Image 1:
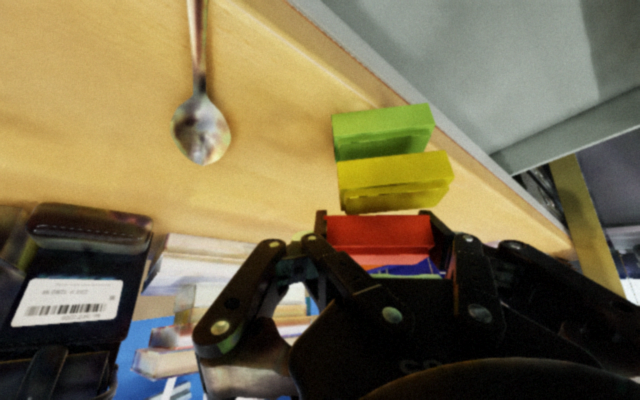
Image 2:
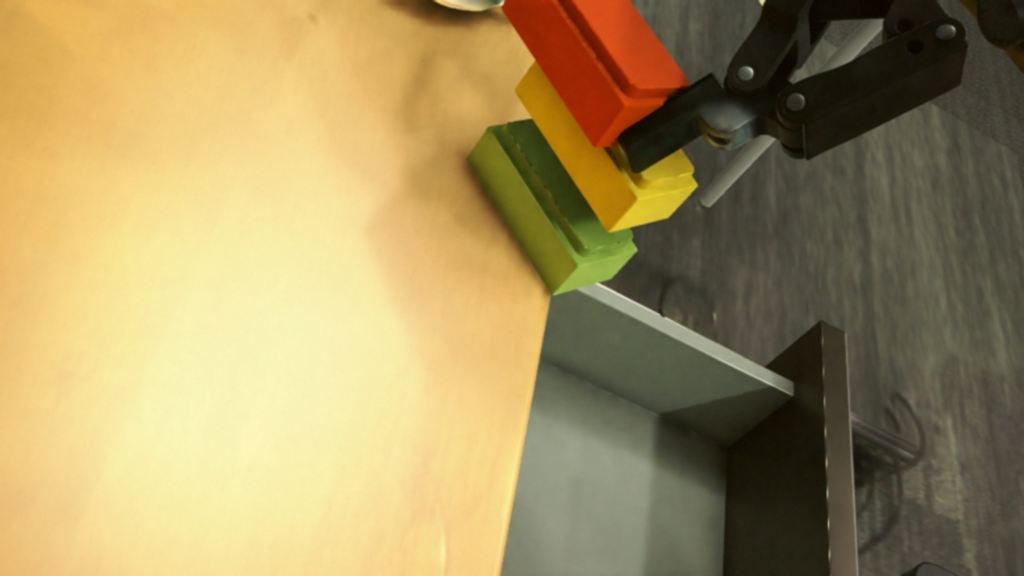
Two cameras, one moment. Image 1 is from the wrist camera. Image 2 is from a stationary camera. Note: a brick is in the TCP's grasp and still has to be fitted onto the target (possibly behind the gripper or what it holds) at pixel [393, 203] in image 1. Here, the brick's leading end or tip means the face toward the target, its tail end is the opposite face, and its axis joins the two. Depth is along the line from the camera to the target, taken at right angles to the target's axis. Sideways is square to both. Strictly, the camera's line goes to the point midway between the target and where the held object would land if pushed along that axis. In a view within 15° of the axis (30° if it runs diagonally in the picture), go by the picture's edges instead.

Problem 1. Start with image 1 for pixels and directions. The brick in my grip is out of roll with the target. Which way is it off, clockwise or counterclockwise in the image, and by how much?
Clockwise, by 5°.
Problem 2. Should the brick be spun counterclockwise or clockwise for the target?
Counterclockwise
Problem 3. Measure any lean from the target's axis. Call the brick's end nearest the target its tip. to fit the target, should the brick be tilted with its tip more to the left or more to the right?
left
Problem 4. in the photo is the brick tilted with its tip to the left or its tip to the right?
right
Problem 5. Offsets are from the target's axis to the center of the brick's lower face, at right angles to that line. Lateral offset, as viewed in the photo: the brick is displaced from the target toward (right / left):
Left
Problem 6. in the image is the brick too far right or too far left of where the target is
too far left
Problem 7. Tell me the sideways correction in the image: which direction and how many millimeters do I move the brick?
Right, 15.6 mm
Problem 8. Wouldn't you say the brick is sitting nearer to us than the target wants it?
No
